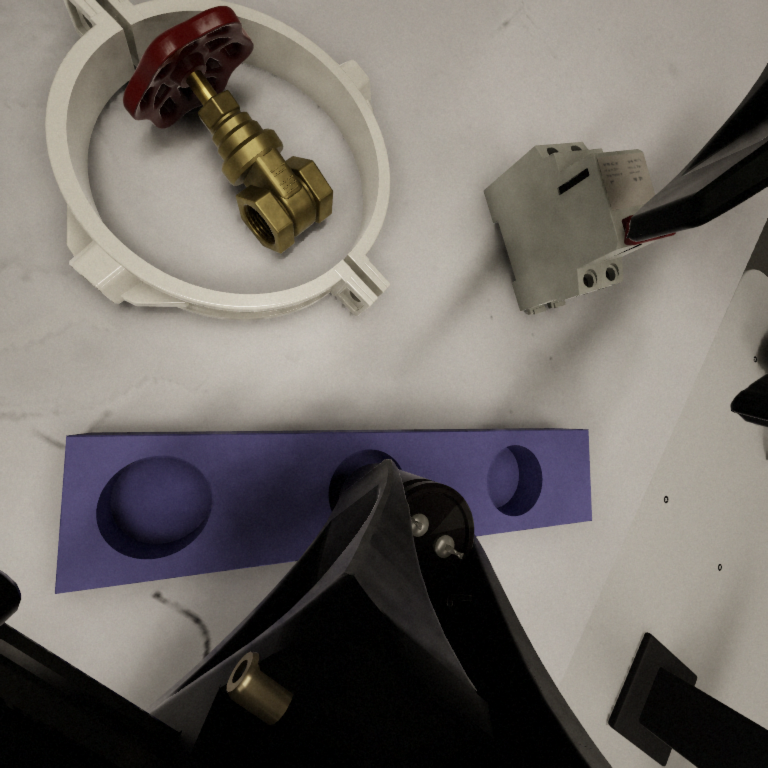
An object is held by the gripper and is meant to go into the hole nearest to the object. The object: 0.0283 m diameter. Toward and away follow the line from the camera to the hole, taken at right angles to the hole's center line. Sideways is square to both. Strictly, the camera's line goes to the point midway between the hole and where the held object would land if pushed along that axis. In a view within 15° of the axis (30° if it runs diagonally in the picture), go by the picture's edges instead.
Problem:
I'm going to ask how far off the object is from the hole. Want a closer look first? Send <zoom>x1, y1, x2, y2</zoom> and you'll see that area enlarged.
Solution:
<zoom>280, 430, 450, 600</zoom>
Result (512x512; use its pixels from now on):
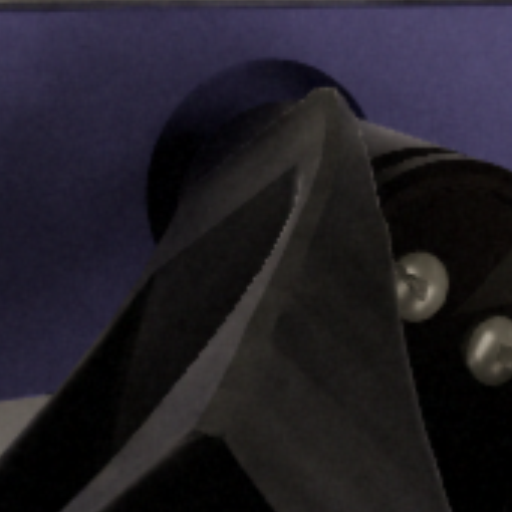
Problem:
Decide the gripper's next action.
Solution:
Move the object 0.002 m up in the image and 0.003 m closer to the camera. Then guide it straight in.
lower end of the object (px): (279,209)
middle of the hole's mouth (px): (267,184)
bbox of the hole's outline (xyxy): [146, 58, 379, 312]
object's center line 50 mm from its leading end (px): (462,322)
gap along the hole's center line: 0.000 m
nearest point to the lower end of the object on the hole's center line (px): (268,184)
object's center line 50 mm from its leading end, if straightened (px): (475,319)
